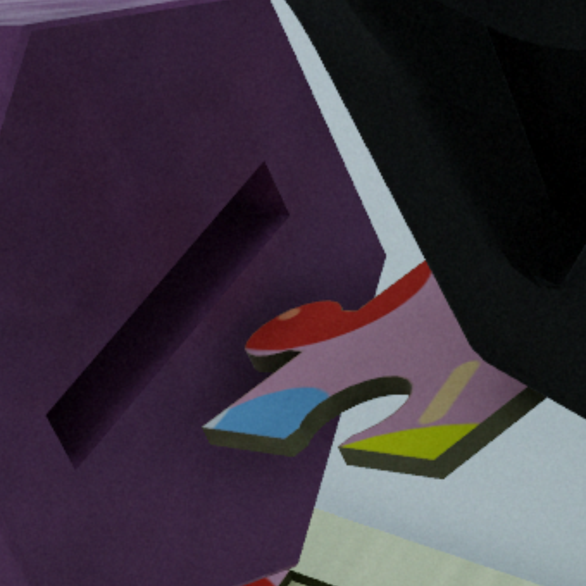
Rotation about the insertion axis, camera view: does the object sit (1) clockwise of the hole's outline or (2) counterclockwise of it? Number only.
1
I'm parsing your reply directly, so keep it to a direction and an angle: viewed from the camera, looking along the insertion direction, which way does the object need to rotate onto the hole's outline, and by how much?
counterclockwise 6.8°
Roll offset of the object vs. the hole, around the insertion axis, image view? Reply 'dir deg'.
cw 6.8
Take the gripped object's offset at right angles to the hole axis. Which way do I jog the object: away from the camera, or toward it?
toward
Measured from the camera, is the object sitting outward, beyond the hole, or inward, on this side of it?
Outward
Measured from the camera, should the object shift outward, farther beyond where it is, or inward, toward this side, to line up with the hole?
Inward
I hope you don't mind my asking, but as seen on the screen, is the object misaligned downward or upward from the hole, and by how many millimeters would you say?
Downward, 1 mm
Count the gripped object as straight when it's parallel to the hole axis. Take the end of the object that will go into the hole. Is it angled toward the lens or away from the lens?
Away from the lens
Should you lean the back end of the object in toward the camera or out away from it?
away
